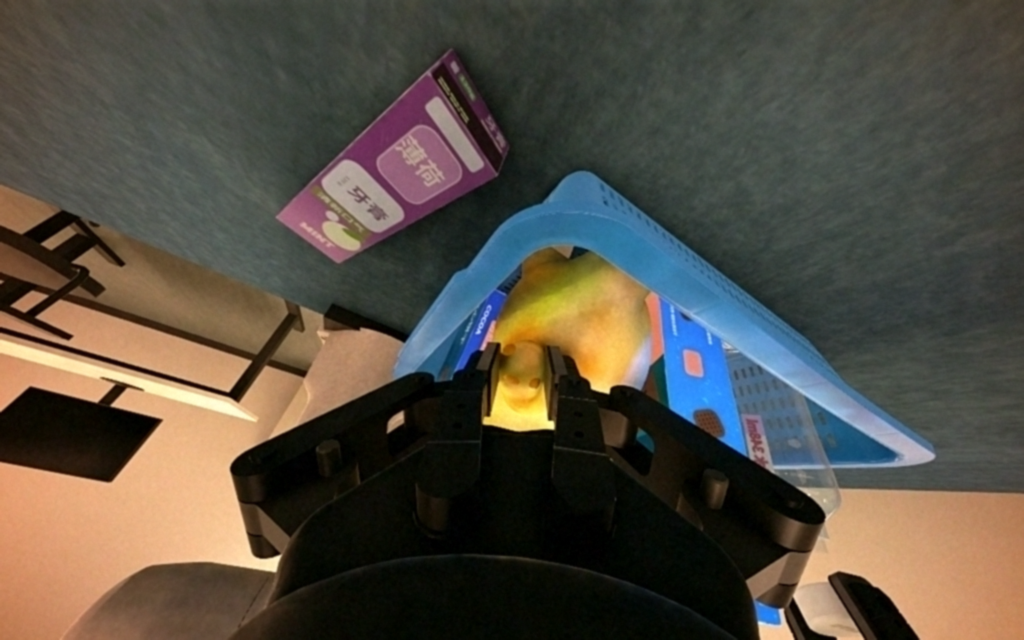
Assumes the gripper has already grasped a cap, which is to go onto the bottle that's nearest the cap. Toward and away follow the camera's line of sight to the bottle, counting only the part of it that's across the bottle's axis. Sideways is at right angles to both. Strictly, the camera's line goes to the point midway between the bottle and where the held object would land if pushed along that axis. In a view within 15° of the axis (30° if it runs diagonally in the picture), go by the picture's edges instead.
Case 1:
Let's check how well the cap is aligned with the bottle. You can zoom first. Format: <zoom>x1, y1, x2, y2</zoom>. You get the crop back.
<zoom>760, 500, 900, 640</zoom>
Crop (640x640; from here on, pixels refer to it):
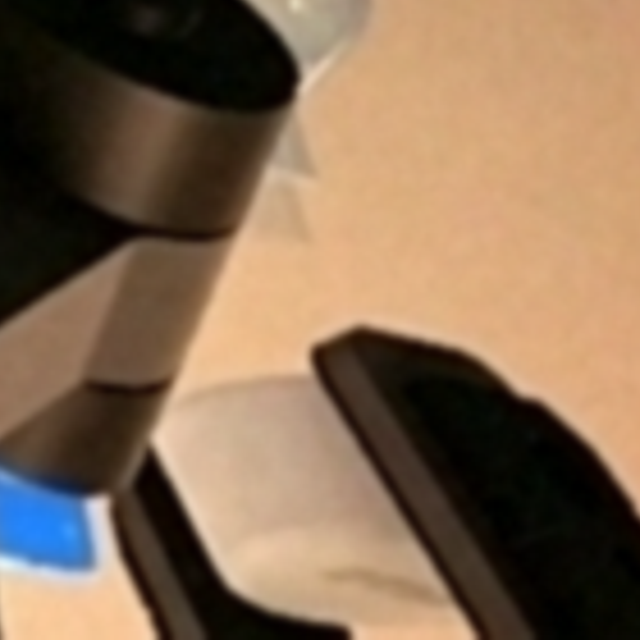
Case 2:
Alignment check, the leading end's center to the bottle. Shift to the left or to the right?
left
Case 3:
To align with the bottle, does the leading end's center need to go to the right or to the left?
left
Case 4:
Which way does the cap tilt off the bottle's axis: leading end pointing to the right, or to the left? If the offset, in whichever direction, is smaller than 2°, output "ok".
left
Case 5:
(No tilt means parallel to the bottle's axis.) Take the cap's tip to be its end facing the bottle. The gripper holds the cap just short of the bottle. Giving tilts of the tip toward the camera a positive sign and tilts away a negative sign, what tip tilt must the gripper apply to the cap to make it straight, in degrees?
+17°
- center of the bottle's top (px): (176, 221)
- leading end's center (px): (299, 421)
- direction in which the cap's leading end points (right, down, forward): [0.12, -0.53, 0.84]
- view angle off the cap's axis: 74°
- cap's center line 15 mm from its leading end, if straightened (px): (341, 569)
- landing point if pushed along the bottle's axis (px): (247, 238)
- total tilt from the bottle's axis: 24°
